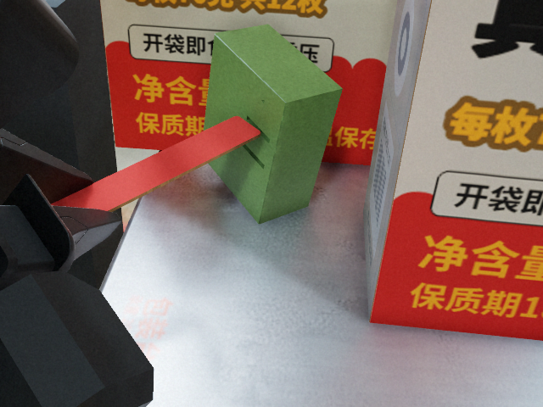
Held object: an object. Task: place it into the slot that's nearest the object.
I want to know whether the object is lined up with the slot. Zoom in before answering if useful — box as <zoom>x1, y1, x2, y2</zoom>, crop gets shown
<zoom>100, 20, 330, 250</zoom>
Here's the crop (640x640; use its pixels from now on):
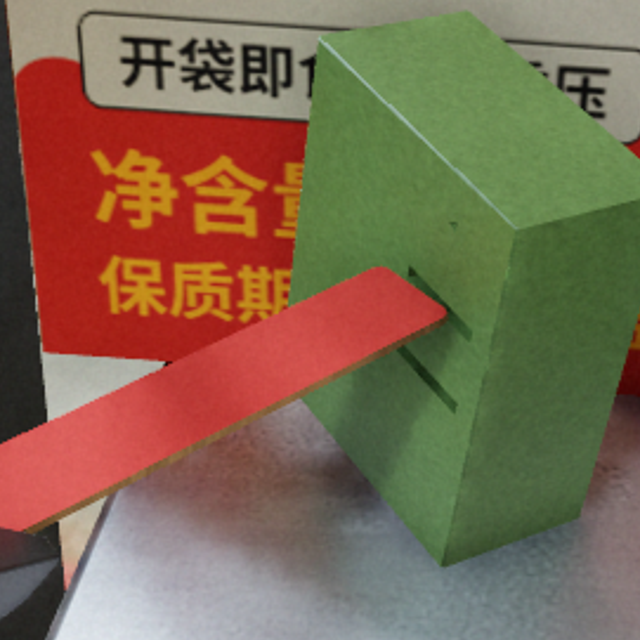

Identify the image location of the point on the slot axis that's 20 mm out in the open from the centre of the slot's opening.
(339, 331)

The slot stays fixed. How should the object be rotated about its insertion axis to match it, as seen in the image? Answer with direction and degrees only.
clockwise 6 degrees

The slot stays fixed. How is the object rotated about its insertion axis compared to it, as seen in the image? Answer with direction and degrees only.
counterclockwise 6 degrees

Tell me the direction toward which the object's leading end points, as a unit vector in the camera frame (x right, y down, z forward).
[0.76, -0.44, 0.48]

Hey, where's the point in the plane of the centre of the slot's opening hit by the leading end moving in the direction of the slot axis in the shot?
(435, 286)

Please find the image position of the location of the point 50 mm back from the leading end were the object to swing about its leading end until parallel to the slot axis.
(147, 363)

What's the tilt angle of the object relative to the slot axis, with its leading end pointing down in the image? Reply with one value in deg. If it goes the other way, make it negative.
-10

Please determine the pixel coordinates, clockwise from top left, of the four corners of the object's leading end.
(382, 264), (451, 312), (451, 320), (382, 271)

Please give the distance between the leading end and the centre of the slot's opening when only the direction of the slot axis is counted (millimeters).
4 mm

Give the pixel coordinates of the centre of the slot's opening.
(439, 303)
